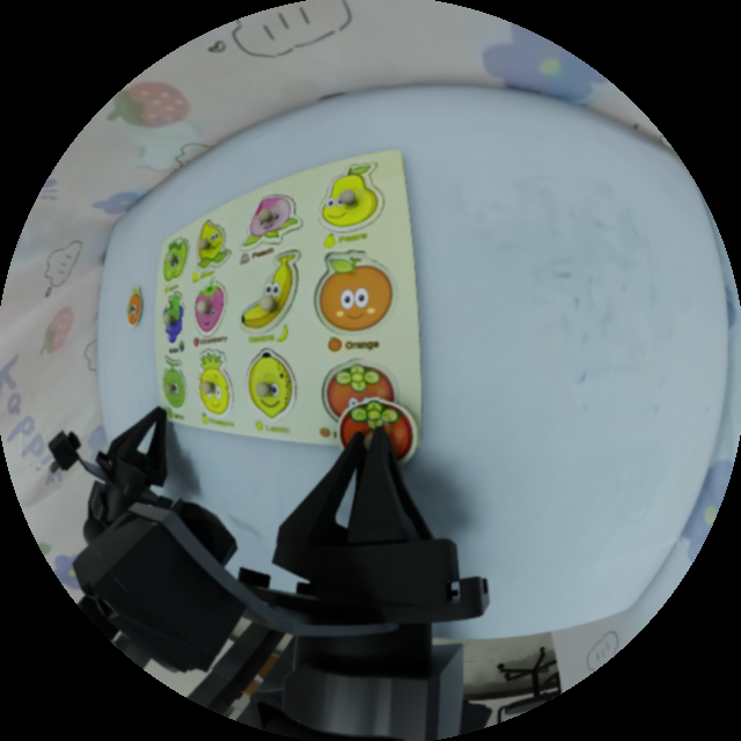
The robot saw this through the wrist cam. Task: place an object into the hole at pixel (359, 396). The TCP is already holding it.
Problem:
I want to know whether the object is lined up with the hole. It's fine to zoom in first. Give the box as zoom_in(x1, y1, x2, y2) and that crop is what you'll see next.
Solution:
zoom_in(290, 300, 520, 530)
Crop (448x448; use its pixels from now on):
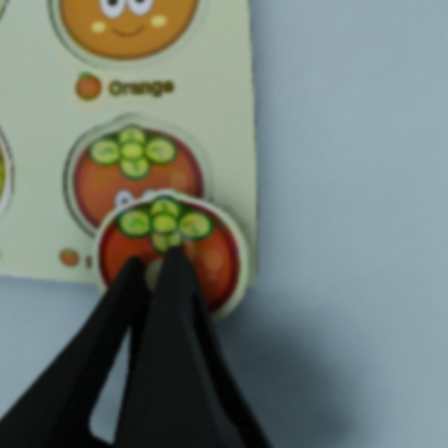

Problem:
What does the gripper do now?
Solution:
Tilt the object's rear end 4.5° right and 6.2° down in the image, pivoting on its leading end. Move the object 14.0 mm left and 22.9 mm up in the image. Then guide it straight in.

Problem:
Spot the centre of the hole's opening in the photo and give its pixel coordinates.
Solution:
(135, 186)

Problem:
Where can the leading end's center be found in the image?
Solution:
(169, 261)

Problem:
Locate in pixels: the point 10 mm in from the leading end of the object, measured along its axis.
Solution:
(159, 267)

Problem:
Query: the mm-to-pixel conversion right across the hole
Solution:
2.8

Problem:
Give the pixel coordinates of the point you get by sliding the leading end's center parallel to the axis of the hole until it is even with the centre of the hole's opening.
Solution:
(175, 253)
